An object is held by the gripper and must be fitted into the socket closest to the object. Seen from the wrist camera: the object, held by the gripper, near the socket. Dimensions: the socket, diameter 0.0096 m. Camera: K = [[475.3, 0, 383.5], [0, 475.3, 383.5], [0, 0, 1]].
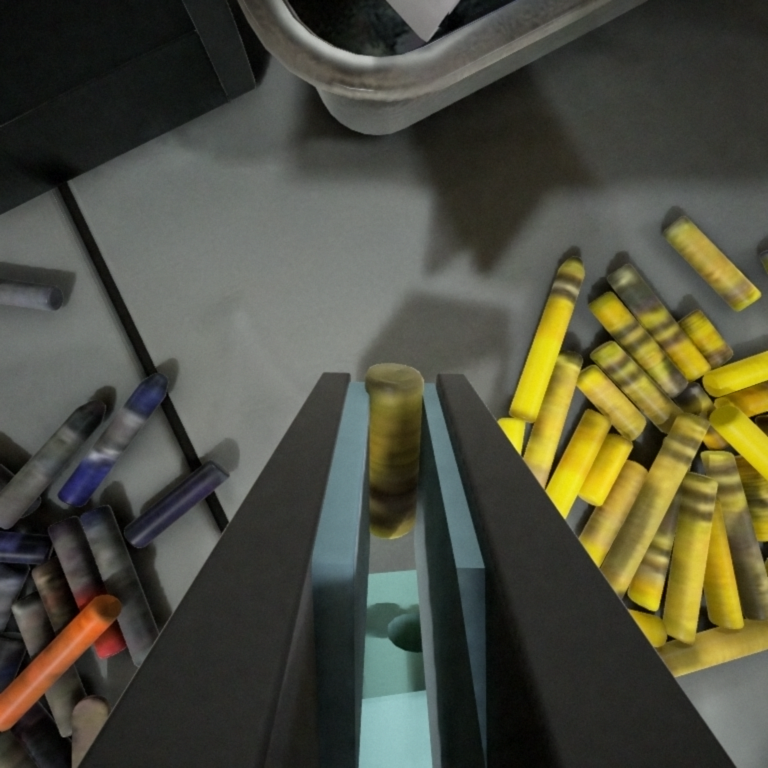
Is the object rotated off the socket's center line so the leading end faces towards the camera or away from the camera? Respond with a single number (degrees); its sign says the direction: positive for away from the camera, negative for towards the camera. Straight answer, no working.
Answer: 15
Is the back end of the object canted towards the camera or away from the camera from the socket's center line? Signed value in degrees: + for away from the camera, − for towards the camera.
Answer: -15
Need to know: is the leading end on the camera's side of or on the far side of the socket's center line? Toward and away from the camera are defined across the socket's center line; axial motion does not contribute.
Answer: Camera's side
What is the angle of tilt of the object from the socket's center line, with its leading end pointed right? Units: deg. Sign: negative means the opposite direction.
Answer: -1
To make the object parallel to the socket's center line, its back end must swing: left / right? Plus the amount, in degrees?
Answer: Left, 1 degree
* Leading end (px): (390, 527)
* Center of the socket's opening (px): (415, 631)
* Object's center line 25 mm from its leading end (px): (395, 386)
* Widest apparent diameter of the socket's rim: 58 px
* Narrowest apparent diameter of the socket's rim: 39 px
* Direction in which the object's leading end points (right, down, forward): [-0.02, 0.91, 0.42]
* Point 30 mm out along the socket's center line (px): (422, 461)
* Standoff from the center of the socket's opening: 19.0 mm
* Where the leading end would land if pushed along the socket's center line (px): (387, 632)
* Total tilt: 15 degrees
